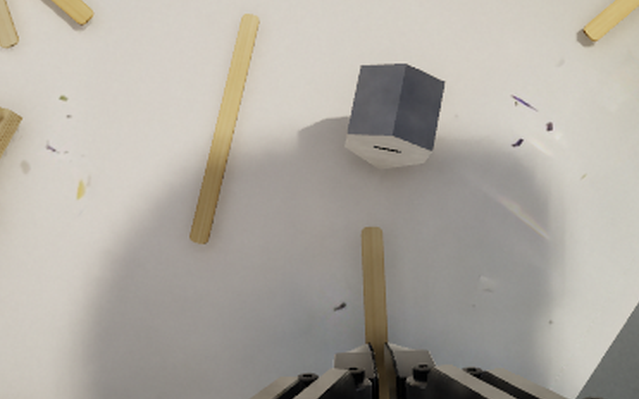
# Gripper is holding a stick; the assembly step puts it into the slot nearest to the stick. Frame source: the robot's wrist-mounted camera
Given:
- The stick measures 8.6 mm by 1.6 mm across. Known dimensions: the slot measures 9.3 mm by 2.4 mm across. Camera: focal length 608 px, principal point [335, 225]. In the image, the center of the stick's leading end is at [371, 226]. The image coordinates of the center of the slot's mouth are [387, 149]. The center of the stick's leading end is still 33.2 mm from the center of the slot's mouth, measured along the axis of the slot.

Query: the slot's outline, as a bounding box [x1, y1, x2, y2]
[375, 146, 398, 152]
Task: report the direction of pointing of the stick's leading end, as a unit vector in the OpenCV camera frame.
[-0.04, -0.99, 0.17]
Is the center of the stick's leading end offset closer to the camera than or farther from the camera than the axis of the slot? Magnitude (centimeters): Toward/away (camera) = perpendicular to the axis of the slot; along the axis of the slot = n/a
Unclear from this view: somewhere between 0.80 cm closer and 0.30 cm farther. I'd look again from closer, or from another side.
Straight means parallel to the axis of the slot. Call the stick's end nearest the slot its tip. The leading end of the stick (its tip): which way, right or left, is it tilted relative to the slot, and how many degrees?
Left, 13°
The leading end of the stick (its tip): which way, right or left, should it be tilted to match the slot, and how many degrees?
Right, 13°
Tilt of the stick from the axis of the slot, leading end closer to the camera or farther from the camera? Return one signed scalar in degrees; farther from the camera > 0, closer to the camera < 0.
1
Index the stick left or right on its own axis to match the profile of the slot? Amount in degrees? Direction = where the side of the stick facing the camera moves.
Unclear from this view: probably between 16° left and 21° right. A closer look or another angle would help.
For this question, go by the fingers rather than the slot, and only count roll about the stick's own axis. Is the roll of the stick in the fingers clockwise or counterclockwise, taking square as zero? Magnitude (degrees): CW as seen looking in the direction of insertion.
Can't tell exactly from this view: probably between 16° clockwise and 21° counterclockwise. I'd look again from closer, or from another side.
